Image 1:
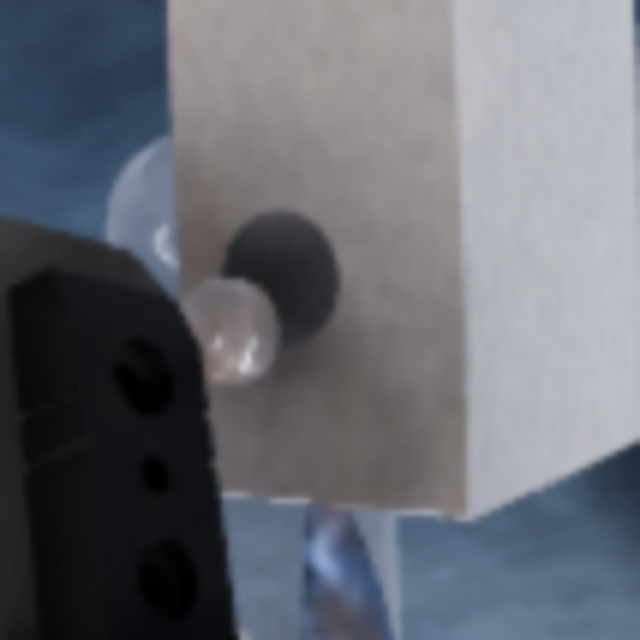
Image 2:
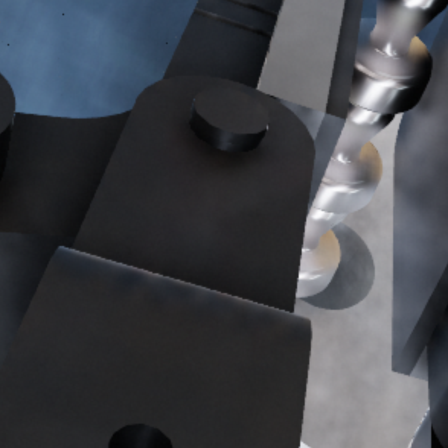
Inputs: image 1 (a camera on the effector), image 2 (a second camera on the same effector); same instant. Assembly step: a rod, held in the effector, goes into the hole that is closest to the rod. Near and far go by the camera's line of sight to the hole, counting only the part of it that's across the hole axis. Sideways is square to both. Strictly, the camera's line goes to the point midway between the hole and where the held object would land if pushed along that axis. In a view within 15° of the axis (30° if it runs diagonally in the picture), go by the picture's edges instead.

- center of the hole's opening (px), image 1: (279, 278)
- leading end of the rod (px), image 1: (240, 333)
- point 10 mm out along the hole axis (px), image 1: (225, 284)
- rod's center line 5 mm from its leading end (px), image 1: (209, 331)
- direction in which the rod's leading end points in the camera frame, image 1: [0.72, 0.04, 0.70]
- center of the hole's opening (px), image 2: (324, 261)
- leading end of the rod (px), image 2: (290, 265)
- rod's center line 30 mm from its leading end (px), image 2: (367, 91)
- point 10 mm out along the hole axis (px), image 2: (352, 222)
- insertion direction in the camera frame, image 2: [-0.33, 0.56, 0.76]
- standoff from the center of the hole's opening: 3 mm
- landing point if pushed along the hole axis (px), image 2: (283, 275)
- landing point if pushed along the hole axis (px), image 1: (254, 330)

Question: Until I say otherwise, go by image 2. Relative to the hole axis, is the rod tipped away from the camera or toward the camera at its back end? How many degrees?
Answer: away, 7°

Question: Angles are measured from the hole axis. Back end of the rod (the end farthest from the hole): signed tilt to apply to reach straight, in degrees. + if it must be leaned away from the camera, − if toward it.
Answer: -7°

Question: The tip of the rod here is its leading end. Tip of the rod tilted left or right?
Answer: Right

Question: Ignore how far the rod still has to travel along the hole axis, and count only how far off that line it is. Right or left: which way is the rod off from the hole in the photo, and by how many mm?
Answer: Left, 3 mm

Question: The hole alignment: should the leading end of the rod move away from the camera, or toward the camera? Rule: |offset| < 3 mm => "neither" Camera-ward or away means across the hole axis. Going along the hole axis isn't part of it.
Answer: away

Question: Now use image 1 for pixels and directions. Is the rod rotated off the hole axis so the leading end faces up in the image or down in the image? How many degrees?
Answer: down, 8°

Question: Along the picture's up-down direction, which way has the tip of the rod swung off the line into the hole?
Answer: Downward
